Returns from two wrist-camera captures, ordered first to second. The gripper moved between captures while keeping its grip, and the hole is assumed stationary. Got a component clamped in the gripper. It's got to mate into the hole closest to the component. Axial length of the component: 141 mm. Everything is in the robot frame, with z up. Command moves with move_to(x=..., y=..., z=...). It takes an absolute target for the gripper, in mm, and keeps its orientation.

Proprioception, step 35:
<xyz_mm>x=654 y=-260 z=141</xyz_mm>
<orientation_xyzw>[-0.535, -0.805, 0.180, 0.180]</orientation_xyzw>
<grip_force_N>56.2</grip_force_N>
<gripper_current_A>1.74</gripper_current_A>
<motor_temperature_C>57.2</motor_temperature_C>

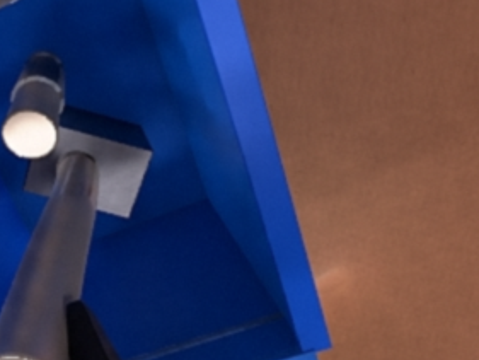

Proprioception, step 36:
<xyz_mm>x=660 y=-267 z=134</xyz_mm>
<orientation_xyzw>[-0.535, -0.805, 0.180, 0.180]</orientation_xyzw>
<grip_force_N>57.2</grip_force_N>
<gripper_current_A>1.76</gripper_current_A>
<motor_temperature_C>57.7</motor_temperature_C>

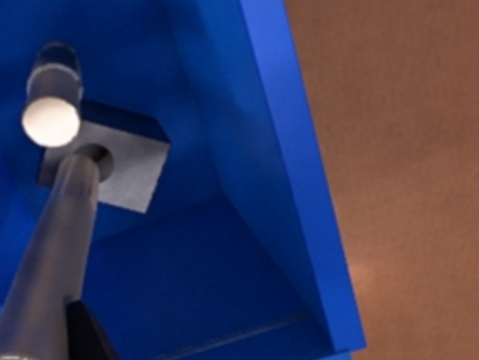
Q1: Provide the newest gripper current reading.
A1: 1.76 A
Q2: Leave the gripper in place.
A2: move_to(x=660, y=-267, z=134)
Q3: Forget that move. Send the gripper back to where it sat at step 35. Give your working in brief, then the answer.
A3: Now at x=660 y=-267 z=134
Move by x=-6 y=7 z=7
x: 660 - 6 = 654
y: -267 + 7 = -260
z: 134 + 7 = 141
Answer: move_to(x=654, y=-260, z=141)
